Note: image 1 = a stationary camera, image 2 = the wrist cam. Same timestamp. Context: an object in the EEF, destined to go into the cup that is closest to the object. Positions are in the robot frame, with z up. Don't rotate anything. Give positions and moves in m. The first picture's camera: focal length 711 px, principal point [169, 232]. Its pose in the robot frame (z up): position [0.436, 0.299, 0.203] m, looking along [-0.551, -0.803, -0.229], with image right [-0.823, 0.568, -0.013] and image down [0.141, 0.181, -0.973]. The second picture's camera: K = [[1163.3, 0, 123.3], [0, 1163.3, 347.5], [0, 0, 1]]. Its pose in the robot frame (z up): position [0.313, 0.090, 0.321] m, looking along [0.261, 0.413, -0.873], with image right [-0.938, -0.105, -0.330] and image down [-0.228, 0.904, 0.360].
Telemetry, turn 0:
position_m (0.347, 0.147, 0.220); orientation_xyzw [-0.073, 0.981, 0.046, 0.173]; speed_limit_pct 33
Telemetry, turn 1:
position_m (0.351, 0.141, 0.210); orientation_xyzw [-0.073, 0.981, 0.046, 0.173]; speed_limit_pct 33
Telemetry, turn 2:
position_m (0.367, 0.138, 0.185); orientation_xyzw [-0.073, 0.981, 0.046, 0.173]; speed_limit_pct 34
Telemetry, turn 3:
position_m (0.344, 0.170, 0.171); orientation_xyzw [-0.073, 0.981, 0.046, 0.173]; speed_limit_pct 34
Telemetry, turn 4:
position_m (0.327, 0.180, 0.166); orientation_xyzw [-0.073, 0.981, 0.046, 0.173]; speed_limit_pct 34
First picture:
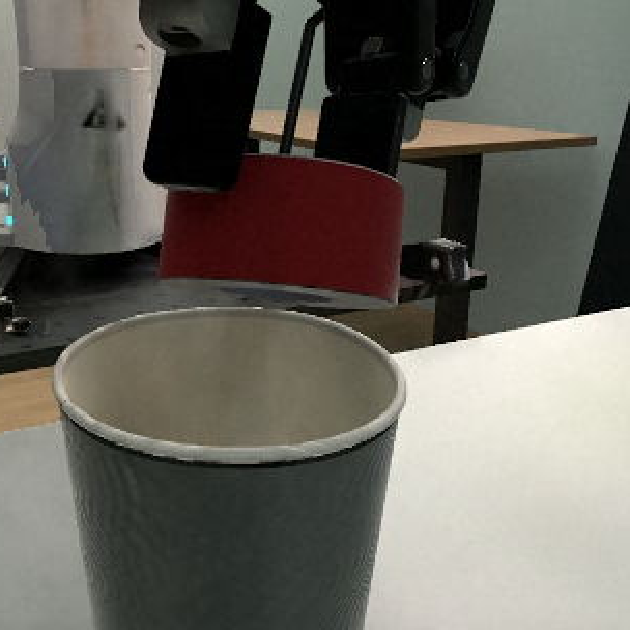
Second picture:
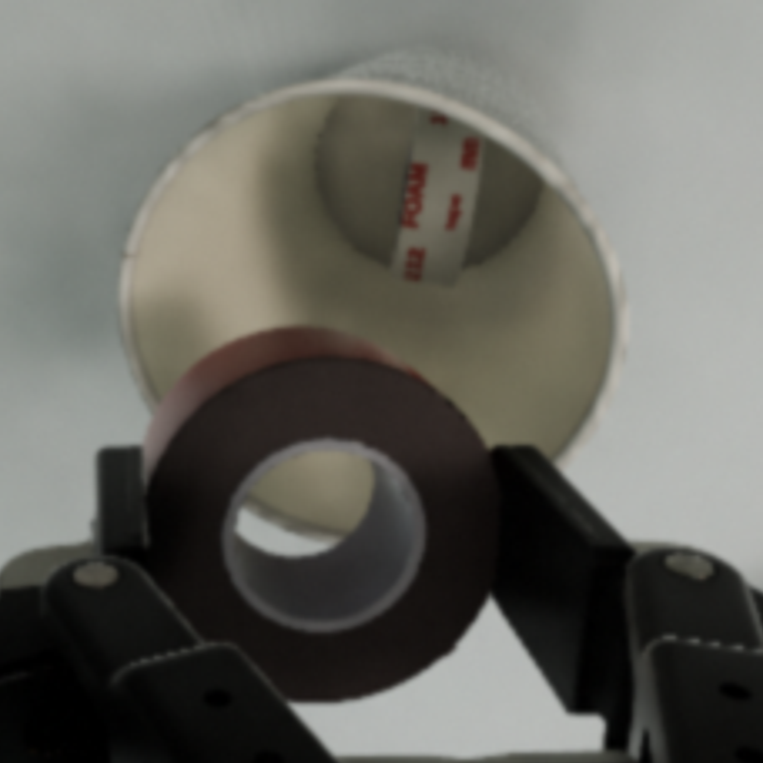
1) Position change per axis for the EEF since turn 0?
(-0.020, 0.033, -0.054)
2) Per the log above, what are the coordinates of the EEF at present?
(0.327, 0.180, 0.166)
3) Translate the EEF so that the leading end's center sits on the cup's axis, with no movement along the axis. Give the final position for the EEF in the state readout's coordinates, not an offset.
(0.325, 0.161, 0.166)
